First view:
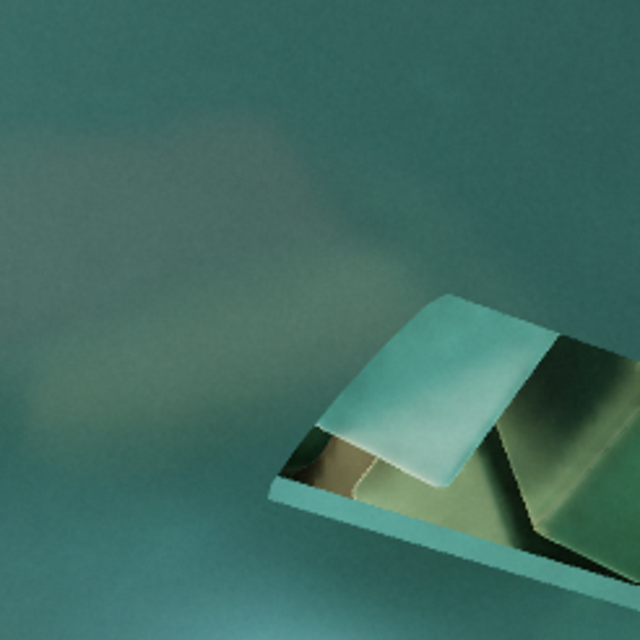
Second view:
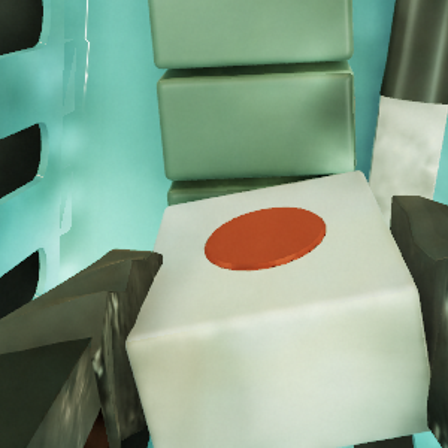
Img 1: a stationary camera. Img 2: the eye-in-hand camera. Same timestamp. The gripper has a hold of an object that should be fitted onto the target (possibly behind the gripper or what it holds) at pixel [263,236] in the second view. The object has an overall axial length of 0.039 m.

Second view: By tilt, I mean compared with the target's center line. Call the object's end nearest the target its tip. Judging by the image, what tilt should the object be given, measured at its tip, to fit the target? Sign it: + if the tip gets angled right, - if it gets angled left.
3°

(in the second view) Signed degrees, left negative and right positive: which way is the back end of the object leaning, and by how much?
+3°

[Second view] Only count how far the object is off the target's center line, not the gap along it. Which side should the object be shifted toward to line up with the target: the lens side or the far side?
the far side

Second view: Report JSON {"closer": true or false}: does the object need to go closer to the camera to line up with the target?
{"closer": false}

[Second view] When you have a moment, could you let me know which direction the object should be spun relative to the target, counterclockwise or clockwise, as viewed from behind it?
Clockwise

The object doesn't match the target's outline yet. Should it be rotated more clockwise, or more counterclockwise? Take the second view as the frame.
It should be rotated more clockwise.
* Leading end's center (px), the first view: [471, 336]
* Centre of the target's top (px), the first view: [555, 354]
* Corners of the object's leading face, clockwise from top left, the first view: [492, 197], [584, 307], [446, 496], [382, 358]
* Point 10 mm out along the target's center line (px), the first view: [463, 308]
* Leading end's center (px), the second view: [273, 238]
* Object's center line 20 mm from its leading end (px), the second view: [278, 300]
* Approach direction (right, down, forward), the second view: [0.04, -0.24, 0.97]
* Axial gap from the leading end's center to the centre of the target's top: 6.7 mm
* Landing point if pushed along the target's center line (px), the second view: [273, 222]
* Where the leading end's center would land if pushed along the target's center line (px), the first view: [531, 366]
